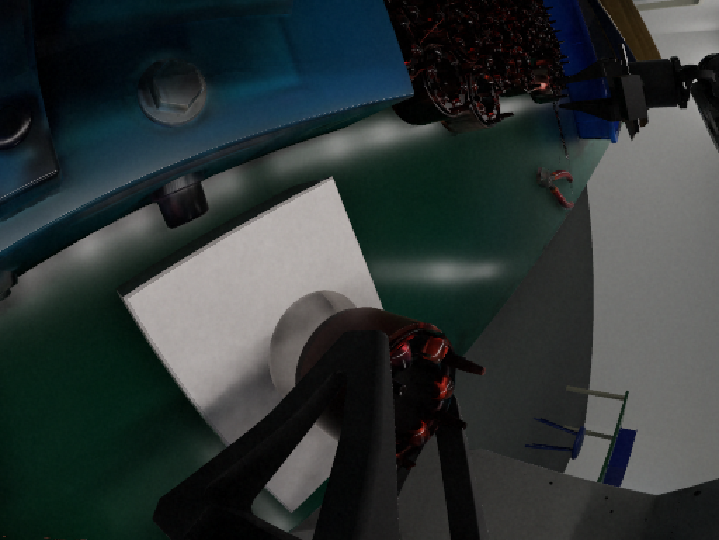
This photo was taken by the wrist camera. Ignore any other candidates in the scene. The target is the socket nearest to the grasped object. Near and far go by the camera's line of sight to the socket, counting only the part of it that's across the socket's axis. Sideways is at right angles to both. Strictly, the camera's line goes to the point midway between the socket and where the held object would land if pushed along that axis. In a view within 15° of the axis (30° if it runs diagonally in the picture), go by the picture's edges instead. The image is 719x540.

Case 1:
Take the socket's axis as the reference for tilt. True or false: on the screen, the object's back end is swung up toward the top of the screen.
False
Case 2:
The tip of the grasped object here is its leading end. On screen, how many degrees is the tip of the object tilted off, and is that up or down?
5°, up
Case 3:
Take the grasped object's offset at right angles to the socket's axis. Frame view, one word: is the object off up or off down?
down
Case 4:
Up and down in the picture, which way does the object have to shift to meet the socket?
Up
